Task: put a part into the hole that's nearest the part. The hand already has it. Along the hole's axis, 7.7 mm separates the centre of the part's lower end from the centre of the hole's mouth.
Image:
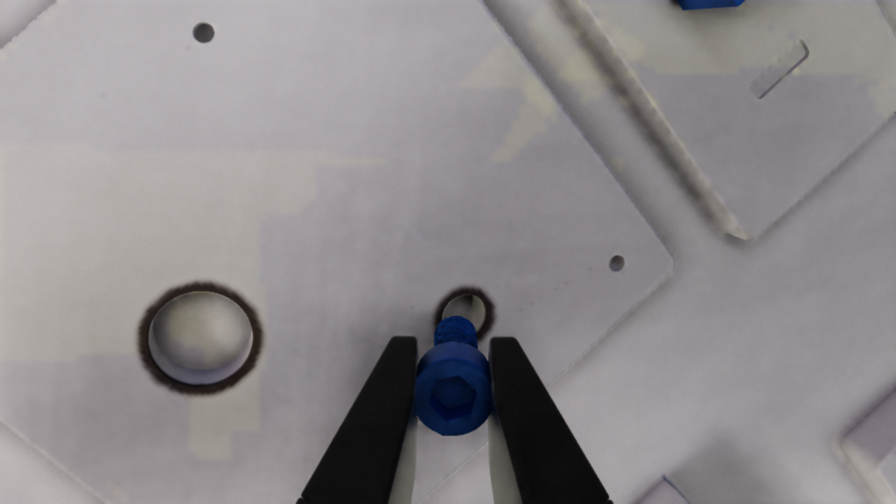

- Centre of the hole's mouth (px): [464, 318]
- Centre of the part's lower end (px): [455, 335]
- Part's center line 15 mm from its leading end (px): [454, 365]
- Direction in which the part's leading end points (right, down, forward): [0.02, -0.23, 0.97]
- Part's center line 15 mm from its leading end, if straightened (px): [478, 365]

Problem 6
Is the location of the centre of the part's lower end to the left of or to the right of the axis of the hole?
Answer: Left

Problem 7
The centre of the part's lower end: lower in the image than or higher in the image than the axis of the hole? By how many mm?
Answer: 0.4 mm lower

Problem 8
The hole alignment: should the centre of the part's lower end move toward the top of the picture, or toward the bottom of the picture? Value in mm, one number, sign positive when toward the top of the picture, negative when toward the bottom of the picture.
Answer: 0.4

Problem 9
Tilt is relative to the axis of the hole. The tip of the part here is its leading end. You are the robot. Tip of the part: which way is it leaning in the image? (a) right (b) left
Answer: a

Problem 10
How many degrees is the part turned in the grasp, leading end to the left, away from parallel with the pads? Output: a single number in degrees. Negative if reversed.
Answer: -1
